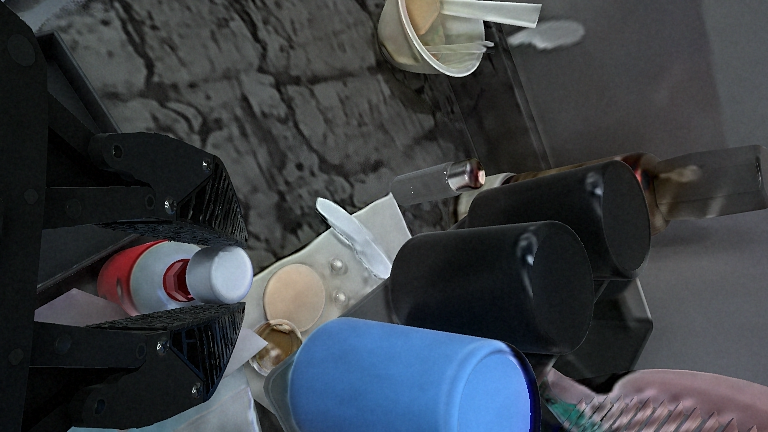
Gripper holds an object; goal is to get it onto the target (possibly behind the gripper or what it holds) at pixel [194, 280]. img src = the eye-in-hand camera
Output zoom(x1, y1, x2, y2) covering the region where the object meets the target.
zoom(140, 220, 260, 340)
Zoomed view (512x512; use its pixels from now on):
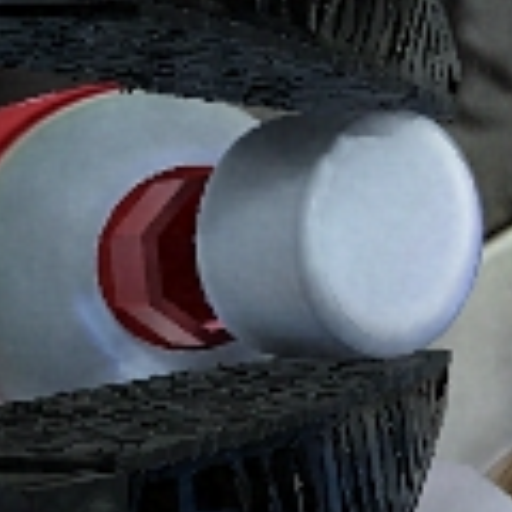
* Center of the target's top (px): (231, 256)
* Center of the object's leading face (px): (287, 235)
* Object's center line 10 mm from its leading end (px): (366, 233)
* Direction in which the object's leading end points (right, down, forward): [-0.90, 0.07, 0.43]
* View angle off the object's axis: 43 deg
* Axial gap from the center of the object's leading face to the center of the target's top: 15.8 mm
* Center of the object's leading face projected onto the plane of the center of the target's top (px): (231, 238)
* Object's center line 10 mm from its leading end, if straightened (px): (326, 232)

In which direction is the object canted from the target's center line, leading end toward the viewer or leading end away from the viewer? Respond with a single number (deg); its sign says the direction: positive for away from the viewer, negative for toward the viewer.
-24

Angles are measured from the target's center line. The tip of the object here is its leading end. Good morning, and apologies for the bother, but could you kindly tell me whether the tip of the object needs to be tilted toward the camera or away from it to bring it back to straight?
Away

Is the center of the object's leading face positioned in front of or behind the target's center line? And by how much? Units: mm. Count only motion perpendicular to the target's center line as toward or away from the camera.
0.0 mm

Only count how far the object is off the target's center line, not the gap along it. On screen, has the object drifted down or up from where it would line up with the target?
Up
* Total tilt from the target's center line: 24 deg
